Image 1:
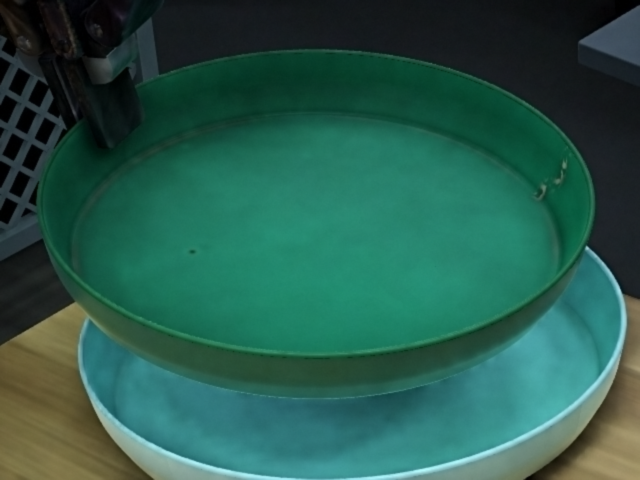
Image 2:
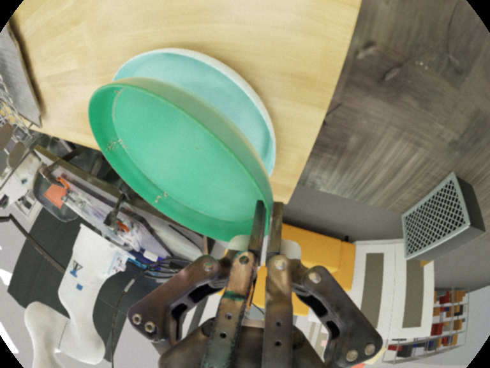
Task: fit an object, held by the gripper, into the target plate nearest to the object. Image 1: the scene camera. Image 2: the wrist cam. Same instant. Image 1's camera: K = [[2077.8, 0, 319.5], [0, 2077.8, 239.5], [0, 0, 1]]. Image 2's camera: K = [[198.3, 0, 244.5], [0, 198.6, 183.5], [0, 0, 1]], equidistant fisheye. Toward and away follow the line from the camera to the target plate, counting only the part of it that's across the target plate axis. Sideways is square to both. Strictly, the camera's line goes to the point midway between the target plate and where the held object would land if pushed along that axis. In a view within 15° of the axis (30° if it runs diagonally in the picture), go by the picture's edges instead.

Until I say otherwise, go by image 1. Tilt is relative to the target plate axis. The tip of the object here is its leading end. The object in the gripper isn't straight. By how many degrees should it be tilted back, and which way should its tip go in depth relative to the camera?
5°, tip toward the camera
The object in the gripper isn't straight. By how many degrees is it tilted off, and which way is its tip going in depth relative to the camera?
5°, tip away from the camera
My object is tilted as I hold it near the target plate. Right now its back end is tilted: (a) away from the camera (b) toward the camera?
b
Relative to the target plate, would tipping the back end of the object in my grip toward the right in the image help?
No
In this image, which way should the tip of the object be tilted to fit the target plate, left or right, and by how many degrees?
Right, 5 degrees
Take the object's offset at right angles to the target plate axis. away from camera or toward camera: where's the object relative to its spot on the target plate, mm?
away from camera, 10 mm
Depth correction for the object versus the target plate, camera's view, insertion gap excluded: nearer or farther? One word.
nearer
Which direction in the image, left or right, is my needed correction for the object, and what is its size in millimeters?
Right, 9 mm
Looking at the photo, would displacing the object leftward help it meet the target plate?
No
